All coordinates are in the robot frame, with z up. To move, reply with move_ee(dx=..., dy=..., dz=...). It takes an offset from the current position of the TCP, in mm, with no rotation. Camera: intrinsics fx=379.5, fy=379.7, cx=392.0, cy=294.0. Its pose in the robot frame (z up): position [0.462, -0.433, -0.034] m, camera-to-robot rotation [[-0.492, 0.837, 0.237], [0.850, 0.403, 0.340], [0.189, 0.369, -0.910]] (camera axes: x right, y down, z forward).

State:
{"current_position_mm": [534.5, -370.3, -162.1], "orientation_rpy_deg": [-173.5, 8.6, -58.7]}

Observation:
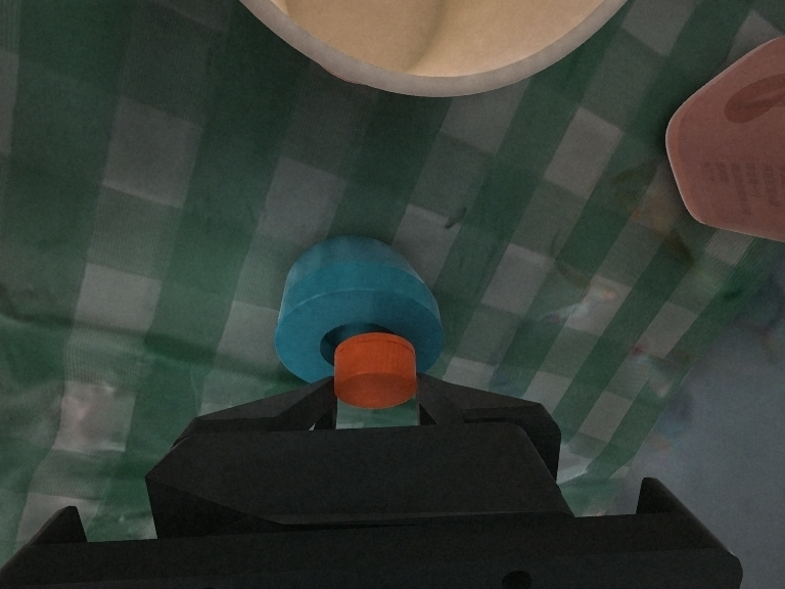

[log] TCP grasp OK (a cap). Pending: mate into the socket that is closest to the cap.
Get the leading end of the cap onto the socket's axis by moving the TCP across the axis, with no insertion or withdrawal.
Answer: move_ee(dx=3.3, dy=-5.0, dz=-1.0)
